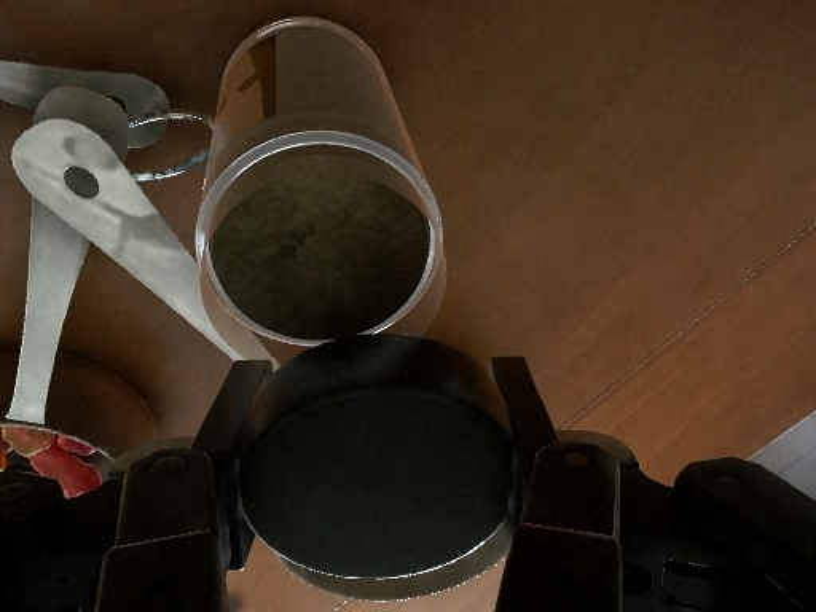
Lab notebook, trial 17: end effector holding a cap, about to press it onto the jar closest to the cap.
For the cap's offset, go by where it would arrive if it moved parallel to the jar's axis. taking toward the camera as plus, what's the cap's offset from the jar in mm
-24.8 mm
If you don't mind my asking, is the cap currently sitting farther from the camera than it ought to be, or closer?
farther
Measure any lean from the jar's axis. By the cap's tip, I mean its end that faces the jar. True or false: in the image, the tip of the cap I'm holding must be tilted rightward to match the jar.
False
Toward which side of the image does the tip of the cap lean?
Right
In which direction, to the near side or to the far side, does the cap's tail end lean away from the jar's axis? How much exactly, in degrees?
1° to the near side
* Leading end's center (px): (378, 437)
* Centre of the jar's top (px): (323, 255)
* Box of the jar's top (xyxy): [212, 153, 428, 340]
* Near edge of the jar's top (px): (307, 154)
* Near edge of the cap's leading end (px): (365, 332)
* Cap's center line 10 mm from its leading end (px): (380, 481)
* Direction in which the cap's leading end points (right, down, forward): [-0.07, -0.57, 0.82]
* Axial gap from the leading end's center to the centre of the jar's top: 20.8 mm
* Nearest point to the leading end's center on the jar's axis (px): (330, 325)
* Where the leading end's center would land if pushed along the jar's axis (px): (365, 360)
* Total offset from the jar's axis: 25.3 mm
